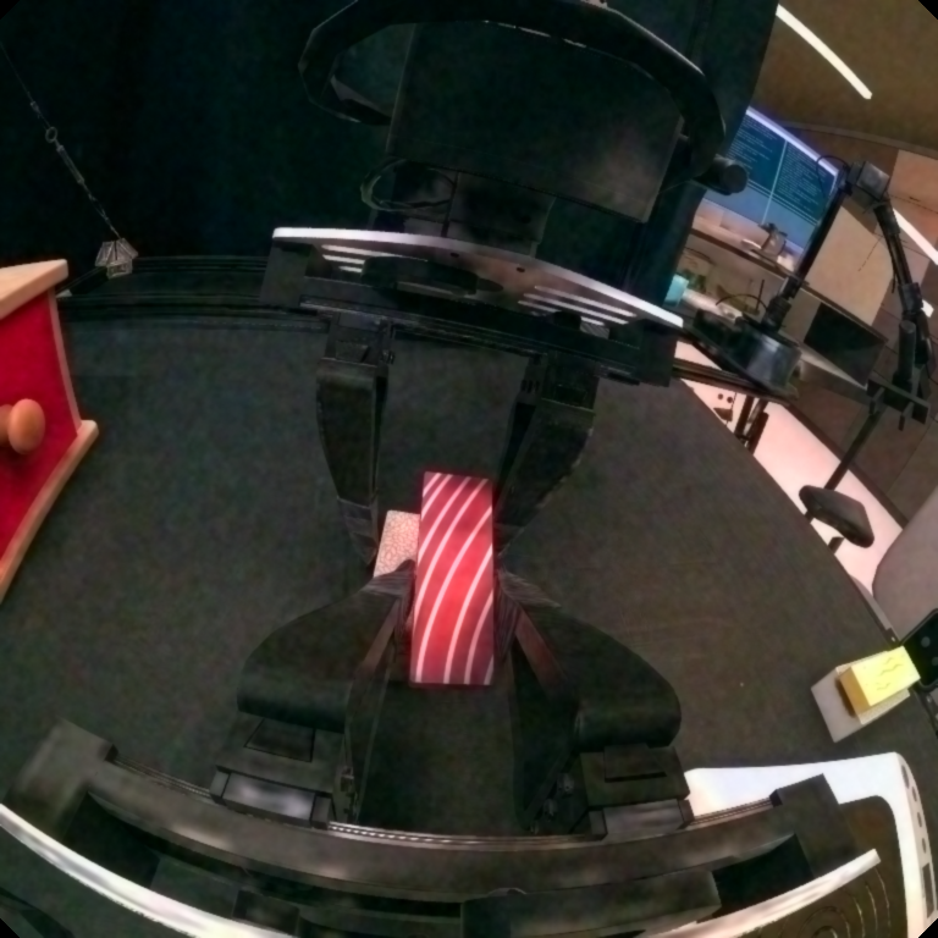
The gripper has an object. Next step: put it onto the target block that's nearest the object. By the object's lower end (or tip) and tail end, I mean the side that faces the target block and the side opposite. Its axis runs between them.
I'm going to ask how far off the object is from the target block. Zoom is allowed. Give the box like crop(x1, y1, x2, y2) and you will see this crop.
crop(300, 400, 650, 750)
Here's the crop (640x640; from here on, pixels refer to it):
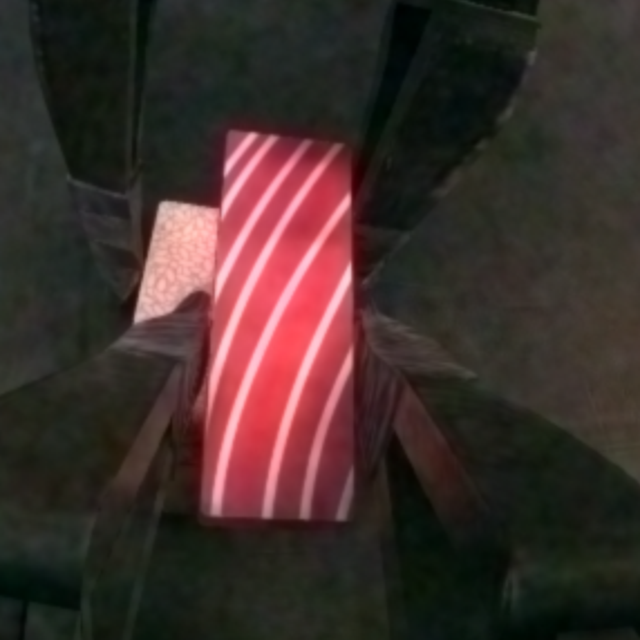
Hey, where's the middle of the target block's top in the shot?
[223, 316]
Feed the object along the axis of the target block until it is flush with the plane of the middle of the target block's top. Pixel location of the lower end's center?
[265, 368]
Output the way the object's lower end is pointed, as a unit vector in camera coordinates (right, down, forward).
[-0.16, 0.62, 0.77]
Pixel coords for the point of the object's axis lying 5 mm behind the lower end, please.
[281, 317]
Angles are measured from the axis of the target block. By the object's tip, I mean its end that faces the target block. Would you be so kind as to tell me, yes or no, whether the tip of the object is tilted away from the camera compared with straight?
Yes
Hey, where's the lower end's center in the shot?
[277, 328]
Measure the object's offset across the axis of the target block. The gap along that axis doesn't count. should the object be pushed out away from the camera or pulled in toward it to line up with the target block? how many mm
pushed out away from the camera, 10.2 mm
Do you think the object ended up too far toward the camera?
Yes
